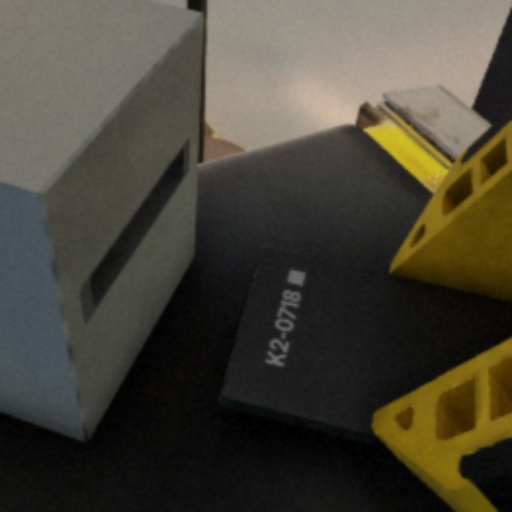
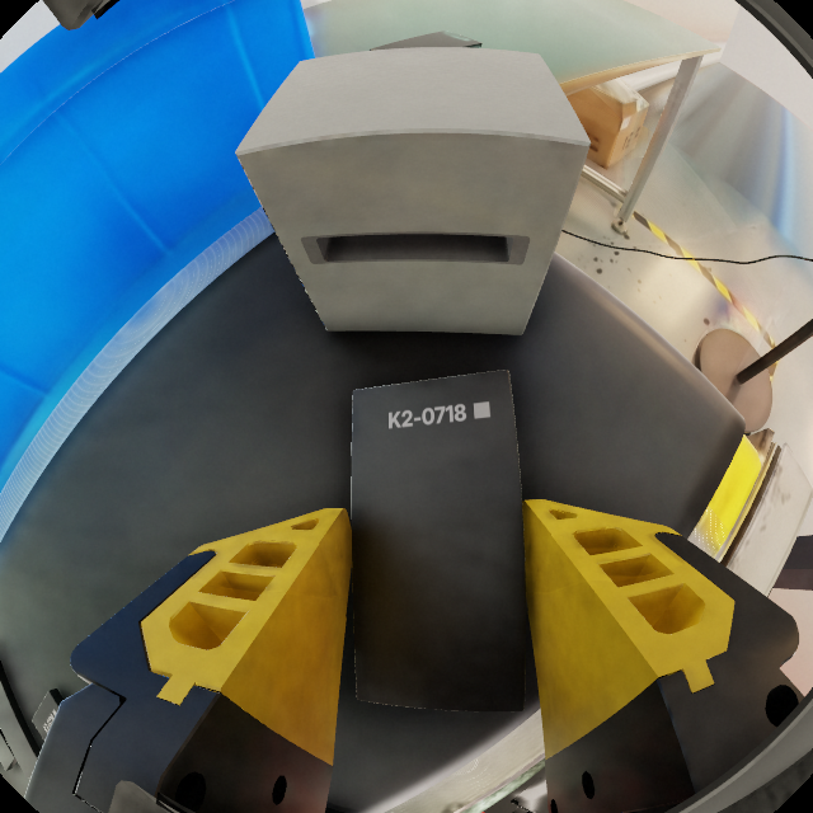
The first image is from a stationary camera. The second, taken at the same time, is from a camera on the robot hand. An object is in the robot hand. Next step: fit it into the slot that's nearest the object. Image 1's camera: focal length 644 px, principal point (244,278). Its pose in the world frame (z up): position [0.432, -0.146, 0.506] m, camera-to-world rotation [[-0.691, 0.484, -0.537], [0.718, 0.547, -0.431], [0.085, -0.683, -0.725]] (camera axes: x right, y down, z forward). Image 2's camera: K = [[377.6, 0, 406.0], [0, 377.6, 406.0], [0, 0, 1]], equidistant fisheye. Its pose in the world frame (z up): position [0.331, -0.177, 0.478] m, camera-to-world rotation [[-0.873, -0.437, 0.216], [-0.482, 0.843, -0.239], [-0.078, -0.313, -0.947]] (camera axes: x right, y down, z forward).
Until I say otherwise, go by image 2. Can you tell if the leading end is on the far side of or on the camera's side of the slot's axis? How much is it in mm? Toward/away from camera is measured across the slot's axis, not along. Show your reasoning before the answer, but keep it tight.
Image 2: leading end at (429,382), slot at (413,247)
Image 1: leading end at (242,320), slot at (142,221)
Let g be the gap along the axis, d the offset away from image 2's camera, and s the offset to the right in image 2
s ≈ 5.8 mm
In image 2 it looks 36.5 mm out along the axis: 0.74 g + 0.67 d - 0.03 s = 36.5
In image 1 it looks 16.8 mm across the axis (down is positive): 0.75 d - 0.66 s = 16.8
Solving: g = 24.7 mm, d = 27.5 mm
=> Far side, 27.5 mm
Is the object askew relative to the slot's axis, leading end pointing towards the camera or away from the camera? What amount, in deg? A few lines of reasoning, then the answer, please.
If it were straight, the object would be seen about 68° from end-on
It's seen about 68° from end-on
Its rear end leans 68 - 68 = 0°
=> 0°
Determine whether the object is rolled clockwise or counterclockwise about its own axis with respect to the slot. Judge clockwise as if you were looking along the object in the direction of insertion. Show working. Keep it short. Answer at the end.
Across its leading end, its midline runs from (356,392) to (509,372)
Matched to the slot, that would run from (350,387) to (508,379)
So it's rolled about 13° counterclockwise
=> Counterclockwise
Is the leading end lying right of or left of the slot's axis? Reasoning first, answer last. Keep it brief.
Leading end at (429,382), slot at (413,247)
Gap along the axis ≈ 24.7 mm
Pushed straight in, it lands at (432,308)
Its miss has a component of 21.3 px right
Scale that way ≈ 3.66 px/mm
Offset = 21.3 / 3.66 = 5.8 mm
=> Right
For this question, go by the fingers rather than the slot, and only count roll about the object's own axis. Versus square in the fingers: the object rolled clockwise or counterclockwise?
Counterclockwise
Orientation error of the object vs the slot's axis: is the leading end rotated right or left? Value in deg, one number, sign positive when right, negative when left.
-5
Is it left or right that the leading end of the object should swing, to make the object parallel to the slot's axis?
Right
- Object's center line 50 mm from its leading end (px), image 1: (441,368)
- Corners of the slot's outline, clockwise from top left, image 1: (183,146), (183,177), (93,309), (89,278)
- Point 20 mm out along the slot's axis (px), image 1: (227,246)
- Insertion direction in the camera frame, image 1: [-0.94, -0.29, 0.16]
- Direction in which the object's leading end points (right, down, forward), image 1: [-0.97, -0.23, 0.10]
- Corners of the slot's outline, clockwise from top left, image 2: (315,238), (514,237), (508,262), (324,261)
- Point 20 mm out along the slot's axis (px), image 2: (409,315)
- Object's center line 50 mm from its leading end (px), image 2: (436,569)
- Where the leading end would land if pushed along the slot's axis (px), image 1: (152,291)
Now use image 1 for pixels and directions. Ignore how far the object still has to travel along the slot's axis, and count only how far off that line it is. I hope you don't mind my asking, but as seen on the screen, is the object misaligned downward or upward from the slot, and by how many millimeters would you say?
Downward, 15.5 mm
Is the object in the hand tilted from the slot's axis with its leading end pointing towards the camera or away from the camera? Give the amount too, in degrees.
Towards, 3°
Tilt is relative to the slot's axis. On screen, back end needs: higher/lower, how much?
Lower, 4°
